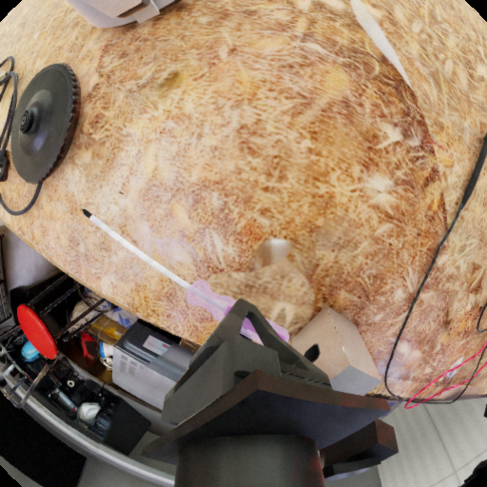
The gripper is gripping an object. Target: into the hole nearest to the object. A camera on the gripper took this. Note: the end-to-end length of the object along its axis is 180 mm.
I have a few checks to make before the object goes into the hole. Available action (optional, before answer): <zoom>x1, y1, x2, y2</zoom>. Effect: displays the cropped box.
<zoom>210, 290, 350, 430</zoom>
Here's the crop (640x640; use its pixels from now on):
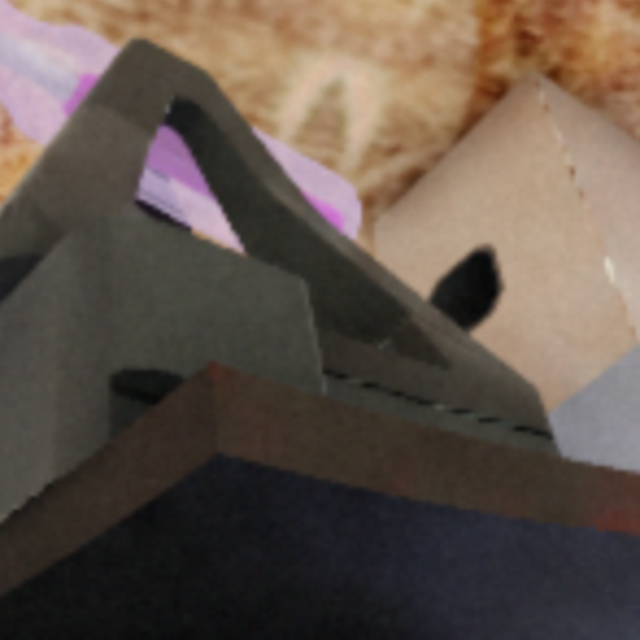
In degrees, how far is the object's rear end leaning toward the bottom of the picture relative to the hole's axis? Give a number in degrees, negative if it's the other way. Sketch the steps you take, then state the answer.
Leading end at [338, 238]
50 mm back along its center line: [78, 95]
If it were straight, that would be at [82, 85]
The difference has a component of 10.7 px toward the bottom of the picture
At about 6.54 px/mm, that's 10.7 / 6.54 = 1.6 mm
Its rear end leans asin(1.6 / 50) = 2° that way, so its leading end points toward the top of the picture
Answer: 2
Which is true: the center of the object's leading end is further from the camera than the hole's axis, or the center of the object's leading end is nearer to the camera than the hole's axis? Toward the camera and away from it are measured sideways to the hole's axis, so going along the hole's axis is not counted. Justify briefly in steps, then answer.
Leading end at [338, 238], hole at [463, 297]
Gap along the axis ≈ 36.7 mm
Pushed straight in, it lands at [494, 322]
Its miss has a component of 39.8 px nearer to the camera
Scale that way ≈ 3.05 px/mm
Offset = 39.8 / 3.05 = 13.0 mm
Answer: Nearer
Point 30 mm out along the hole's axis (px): [343, 231]
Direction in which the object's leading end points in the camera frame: [0.83, 0.55, 0.11]
